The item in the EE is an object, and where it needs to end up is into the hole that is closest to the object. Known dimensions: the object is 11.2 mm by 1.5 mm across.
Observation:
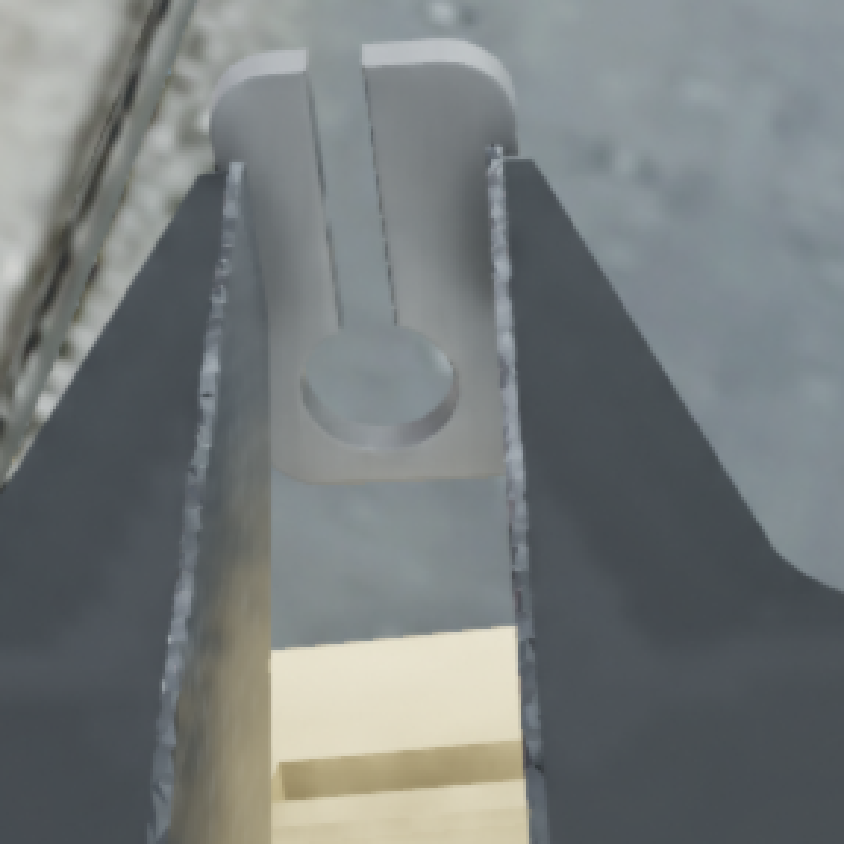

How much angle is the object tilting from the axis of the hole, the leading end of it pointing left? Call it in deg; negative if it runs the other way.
+1
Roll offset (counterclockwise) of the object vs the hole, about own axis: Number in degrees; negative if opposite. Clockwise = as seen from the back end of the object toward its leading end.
0
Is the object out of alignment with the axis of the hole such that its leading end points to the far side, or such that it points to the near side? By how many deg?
28 deg to the far side
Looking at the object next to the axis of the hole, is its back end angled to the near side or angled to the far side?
near side
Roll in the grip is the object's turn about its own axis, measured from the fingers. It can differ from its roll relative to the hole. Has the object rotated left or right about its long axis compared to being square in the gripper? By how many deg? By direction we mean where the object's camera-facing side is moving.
1 deg left
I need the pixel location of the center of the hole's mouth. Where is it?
[462, 764]
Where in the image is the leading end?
[407, 472]
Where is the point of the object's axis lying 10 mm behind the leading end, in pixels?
[379, 260]
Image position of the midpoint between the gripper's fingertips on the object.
[373, 183]
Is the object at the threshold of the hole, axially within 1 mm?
no
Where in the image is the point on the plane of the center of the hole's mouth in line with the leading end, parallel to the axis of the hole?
[454, 762]
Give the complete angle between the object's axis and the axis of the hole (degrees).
28
